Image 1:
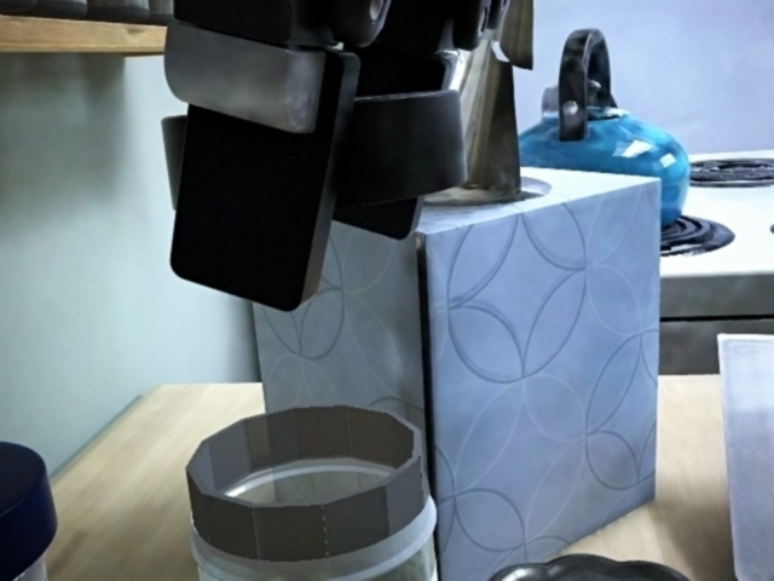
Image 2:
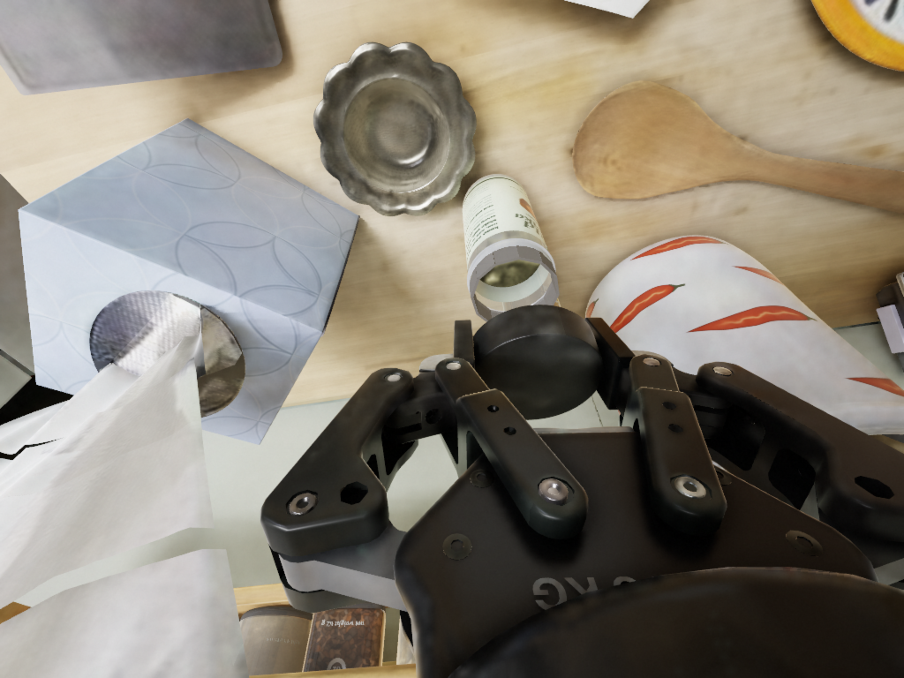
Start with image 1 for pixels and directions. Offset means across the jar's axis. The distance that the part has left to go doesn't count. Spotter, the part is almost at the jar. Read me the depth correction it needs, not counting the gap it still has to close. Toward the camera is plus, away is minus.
-2 mm
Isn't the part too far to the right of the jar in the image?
Yes
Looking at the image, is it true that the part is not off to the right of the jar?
No
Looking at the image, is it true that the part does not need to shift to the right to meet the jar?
Yes
